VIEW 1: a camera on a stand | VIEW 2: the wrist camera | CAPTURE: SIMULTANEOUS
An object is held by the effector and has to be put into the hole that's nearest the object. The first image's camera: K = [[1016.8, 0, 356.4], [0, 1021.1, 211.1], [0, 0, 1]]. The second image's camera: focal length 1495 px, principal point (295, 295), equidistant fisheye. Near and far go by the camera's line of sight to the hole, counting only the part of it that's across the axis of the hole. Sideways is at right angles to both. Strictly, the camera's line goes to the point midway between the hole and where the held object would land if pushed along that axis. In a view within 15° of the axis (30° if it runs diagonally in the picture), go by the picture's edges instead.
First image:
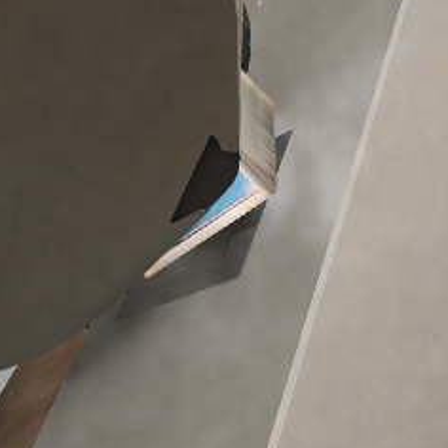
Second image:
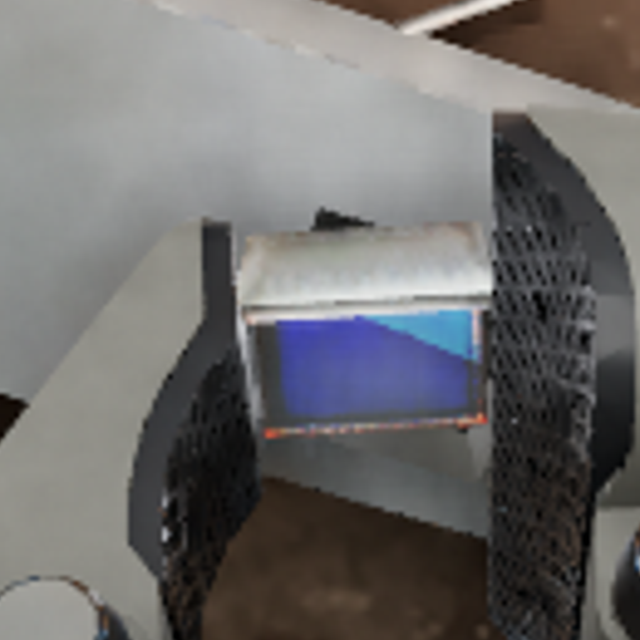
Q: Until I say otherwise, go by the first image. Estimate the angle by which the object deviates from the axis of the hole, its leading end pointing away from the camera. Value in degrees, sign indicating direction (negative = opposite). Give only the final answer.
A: +1
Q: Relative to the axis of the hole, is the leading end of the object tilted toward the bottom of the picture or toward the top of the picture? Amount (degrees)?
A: Down, 3°
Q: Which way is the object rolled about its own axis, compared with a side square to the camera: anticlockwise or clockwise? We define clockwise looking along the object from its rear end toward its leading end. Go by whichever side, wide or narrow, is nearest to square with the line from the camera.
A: Clockwise
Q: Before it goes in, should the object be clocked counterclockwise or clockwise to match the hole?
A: clockwise
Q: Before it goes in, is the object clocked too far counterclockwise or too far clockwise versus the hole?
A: counterclockwise
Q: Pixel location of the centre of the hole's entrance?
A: (204, 224)
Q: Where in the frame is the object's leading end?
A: (212, 186)
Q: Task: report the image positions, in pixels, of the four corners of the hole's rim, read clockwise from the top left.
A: (176, 183), (293, 128), (239, 276), (113, 322)
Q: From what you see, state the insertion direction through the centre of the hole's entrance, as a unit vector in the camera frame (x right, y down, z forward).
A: [0.61, 0.61, 0.50]
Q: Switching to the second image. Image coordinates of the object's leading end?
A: (370, 329)
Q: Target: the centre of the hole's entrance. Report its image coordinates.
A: (401, 351)
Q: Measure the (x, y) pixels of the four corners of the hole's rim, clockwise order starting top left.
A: (319, 207), (559, 283), (477, 484), (248, 415)
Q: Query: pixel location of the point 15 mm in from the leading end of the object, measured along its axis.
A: (371, 386)
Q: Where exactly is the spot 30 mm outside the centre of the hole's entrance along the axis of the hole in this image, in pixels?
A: (416, 497)
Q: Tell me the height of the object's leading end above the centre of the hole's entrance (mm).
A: 2.1 mm
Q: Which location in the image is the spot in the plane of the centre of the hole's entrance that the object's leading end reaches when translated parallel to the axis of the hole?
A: (369, 321)
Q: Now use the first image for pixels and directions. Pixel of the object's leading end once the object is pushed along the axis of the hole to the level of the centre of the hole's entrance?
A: (224, 197)
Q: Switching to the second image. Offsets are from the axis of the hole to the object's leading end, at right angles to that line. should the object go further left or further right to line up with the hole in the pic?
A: further right
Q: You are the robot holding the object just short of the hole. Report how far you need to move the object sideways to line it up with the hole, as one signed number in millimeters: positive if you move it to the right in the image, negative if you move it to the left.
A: +2.8 mm
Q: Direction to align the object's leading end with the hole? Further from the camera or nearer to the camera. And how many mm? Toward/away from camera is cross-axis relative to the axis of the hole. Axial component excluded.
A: Further, 3.3 mm
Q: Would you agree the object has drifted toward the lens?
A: Yes
